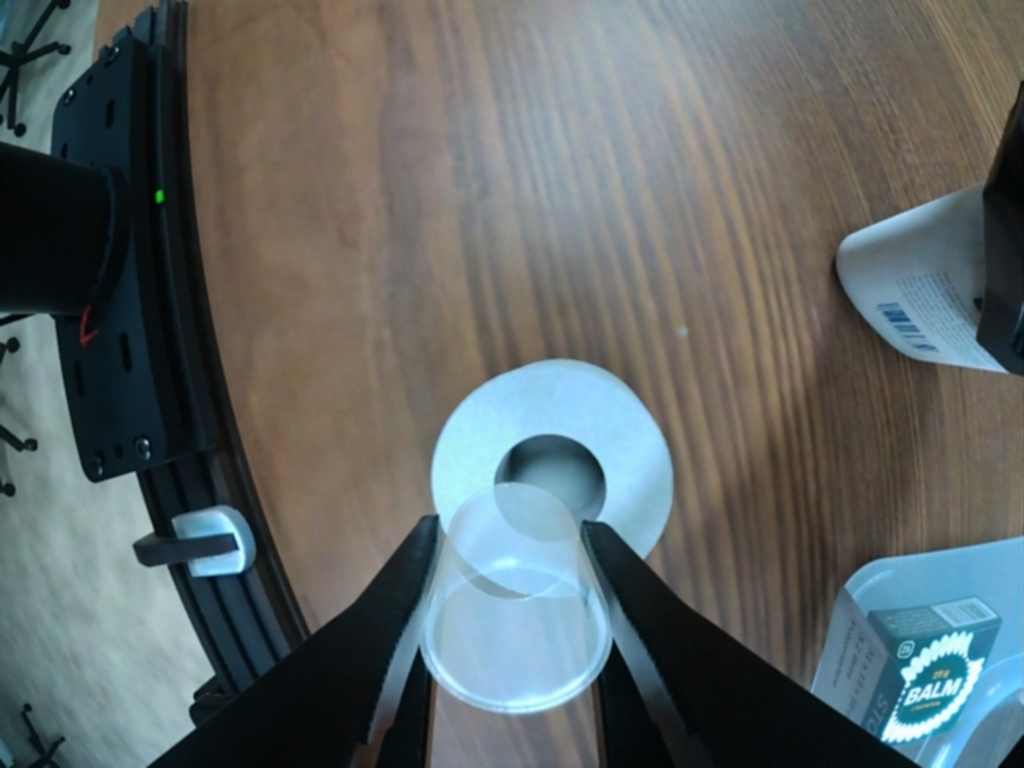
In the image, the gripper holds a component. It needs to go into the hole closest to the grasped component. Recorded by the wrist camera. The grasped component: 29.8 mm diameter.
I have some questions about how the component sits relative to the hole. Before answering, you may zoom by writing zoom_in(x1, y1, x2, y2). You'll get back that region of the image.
zoom_in(310, 350, 650, 690)
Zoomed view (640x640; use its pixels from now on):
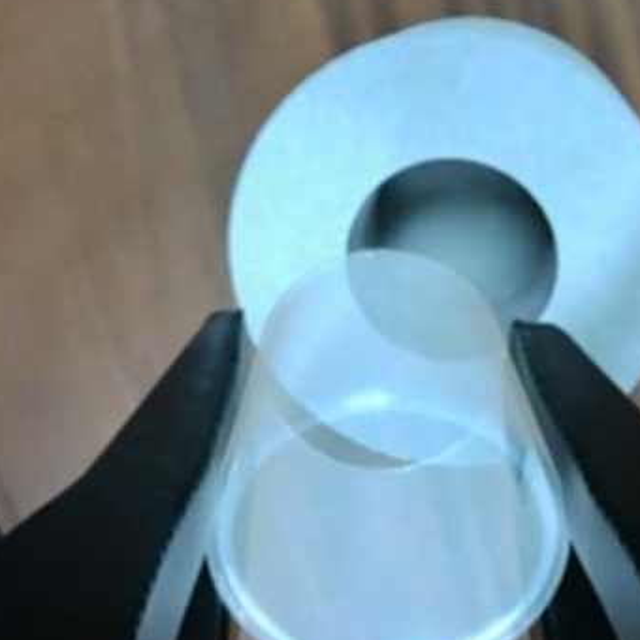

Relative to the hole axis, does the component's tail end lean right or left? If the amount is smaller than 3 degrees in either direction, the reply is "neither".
right

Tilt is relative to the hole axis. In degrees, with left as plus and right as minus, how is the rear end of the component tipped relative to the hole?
-9°

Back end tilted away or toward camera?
toward

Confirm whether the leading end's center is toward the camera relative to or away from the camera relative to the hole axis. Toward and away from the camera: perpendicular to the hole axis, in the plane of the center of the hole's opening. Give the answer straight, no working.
away
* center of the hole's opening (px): (451, 262)
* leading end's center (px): (381, 366)
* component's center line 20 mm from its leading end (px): (384, 439)
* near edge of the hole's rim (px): (486, 164)
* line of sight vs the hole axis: 17 degrees
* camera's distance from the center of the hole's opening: 13.8 cm
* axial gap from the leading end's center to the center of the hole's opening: 25.5 mm
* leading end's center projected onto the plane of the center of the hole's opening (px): (409, 299)
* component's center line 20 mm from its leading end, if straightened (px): (350, 441)
